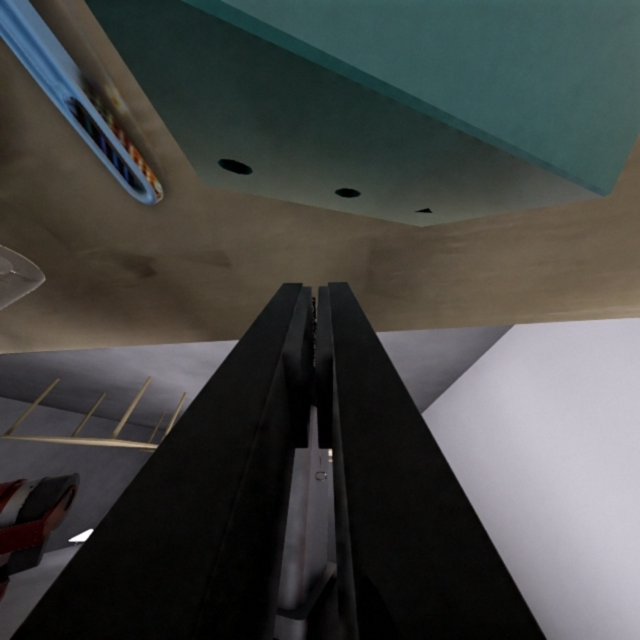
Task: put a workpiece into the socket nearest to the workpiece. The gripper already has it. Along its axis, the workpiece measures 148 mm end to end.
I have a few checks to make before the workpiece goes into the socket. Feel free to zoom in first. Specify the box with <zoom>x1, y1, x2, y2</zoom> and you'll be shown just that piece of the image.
<zoom>240, 160, 450, 370</zoom>
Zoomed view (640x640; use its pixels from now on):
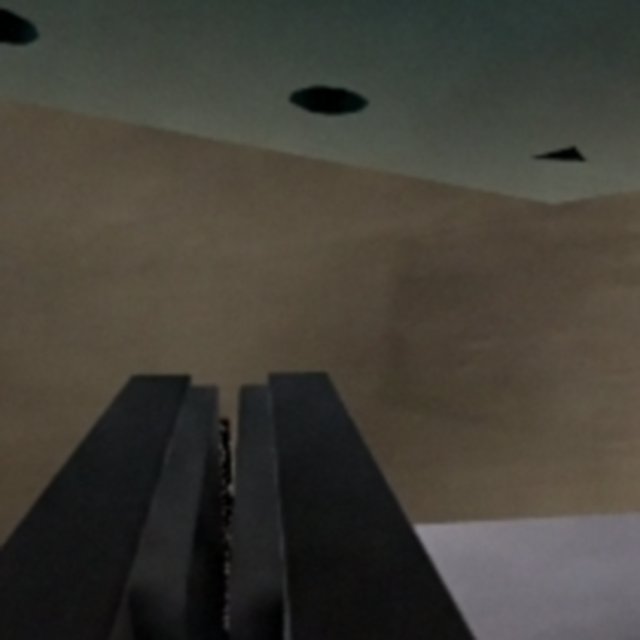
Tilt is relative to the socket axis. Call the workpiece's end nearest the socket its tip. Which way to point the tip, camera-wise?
Away from the camera.
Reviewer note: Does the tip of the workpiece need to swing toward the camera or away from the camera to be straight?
The tip needs to swing 15° away from the camera.
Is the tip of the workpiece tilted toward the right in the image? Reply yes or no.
no
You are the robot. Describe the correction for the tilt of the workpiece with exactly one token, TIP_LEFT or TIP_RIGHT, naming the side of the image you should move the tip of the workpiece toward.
TIP_RIGHT
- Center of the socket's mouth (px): [328, 101]
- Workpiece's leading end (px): [225, 417]
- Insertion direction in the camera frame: [0.08, -0.95, -0.30]
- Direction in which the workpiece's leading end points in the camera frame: [-0.02, -0.85, -0.53]
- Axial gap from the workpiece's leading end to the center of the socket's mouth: 30.3 mm
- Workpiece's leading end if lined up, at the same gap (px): [292, 422]
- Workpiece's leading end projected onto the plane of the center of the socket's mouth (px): [249, 91]
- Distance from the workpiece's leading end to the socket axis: 7.3 mm
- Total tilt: 16 deg
